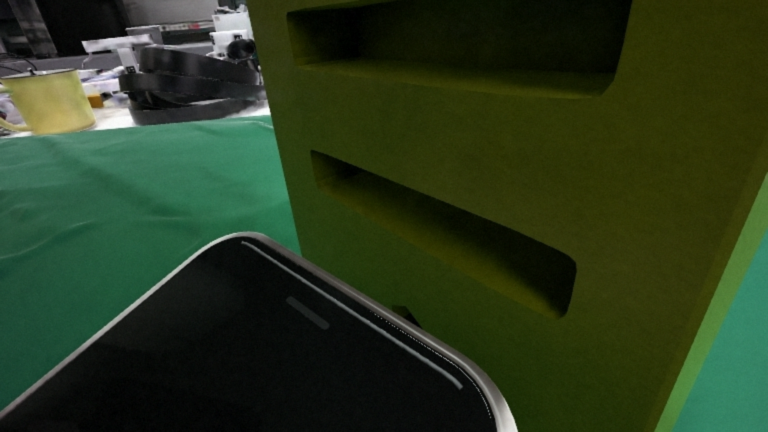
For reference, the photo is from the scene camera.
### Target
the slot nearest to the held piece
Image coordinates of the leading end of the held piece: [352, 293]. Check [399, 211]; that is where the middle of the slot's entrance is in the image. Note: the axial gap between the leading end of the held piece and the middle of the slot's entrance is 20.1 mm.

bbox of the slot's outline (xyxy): [309, 147, 579, 329]
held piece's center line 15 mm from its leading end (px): [290, 361]
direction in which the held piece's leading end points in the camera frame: [0.63, -0.65, 0.43]
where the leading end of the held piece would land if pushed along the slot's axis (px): [430, 249]
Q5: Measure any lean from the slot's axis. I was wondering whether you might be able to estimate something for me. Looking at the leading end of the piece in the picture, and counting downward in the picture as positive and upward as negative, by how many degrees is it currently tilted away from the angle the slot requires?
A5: -19°
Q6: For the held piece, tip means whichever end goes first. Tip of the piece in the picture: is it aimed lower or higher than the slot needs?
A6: higher
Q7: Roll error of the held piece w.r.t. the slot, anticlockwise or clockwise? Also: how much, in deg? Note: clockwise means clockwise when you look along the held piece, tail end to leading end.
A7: 2° clockwise
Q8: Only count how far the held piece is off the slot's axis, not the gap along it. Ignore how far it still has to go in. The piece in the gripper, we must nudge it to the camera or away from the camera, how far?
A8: Away from the camera, 3.9 mm.
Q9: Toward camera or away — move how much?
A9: 3.9 mm away from the camera.
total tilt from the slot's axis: 20°
